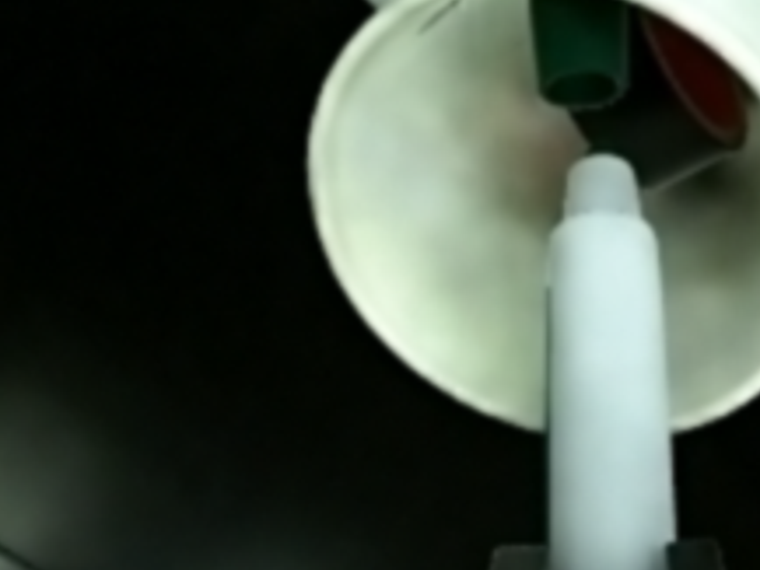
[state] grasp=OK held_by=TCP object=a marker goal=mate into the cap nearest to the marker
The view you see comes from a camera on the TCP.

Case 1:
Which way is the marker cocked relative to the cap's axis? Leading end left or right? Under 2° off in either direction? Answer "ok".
ok
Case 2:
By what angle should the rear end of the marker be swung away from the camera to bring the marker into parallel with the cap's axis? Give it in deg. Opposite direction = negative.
17
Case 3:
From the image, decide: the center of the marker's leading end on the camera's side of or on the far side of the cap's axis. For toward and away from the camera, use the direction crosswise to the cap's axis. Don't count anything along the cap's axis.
Camera's side
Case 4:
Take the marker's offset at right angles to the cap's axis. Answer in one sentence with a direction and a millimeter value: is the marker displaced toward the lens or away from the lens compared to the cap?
It is displaced 3.5 mm toward the lens.
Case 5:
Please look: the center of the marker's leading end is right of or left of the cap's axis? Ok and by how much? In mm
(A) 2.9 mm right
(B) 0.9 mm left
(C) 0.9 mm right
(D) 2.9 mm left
A
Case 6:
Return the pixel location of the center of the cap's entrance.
x=582, y=90
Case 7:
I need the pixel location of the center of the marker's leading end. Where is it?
x=600, y=143
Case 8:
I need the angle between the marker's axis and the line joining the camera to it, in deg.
49
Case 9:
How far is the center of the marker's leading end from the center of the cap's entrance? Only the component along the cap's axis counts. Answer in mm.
12.6 mm
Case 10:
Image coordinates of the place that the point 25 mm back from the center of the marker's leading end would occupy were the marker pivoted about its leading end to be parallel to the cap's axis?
x=605, y=280
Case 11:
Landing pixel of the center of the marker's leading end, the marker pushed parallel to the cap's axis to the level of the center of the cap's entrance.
x=598, y=80
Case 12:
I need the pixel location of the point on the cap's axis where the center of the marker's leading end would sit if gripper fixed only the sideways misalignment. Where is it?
x=584, y=152
